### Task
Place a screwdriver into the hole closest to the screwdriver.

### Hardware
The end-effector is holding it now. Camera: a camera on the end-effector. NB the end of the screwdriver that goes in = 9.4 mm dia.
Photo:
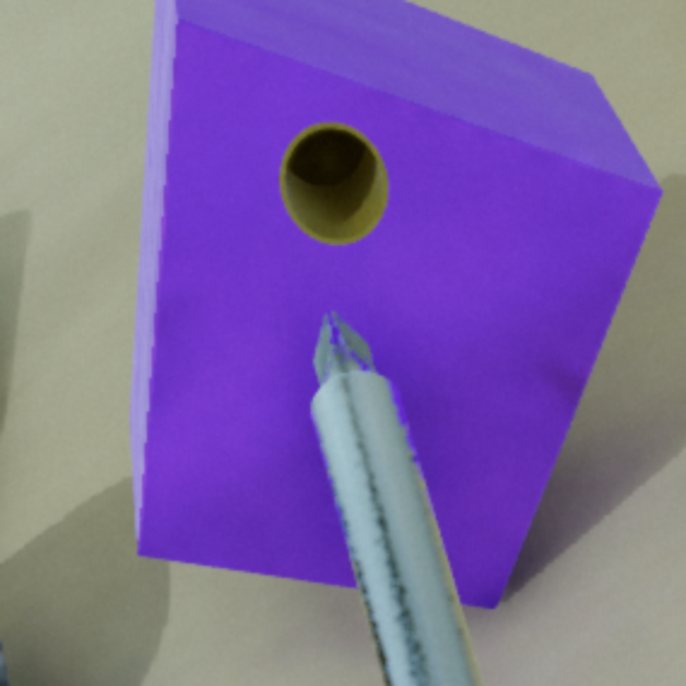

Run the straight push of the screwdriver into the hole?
Not yet. Swing the screwdriver's tail end 19° toward the camera, pivoting on its leading end. Move the screwdriver 4.0 mm right and 3.5 mm toward the camera. Then slide it straight in.
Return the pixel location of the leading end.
[329, 313]
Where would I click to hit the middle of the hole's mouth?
[334, 186]
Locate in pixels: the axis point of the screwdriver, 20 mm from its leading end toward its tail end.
[374, 476]
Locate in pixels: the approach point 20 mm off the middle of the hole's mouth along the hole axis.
[360, 278]
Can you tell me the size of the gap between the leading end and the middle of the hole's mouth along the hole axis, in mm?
18.3 mm
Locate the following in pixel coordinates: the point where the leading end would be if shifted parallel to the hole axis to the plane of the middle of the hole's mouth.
[309, 228]
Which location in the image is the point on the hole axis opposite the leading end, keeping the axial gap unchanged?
[358, 270]
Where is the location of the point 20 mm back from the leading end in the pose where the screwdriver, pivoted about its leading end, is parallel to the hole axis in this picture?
[356, 424]
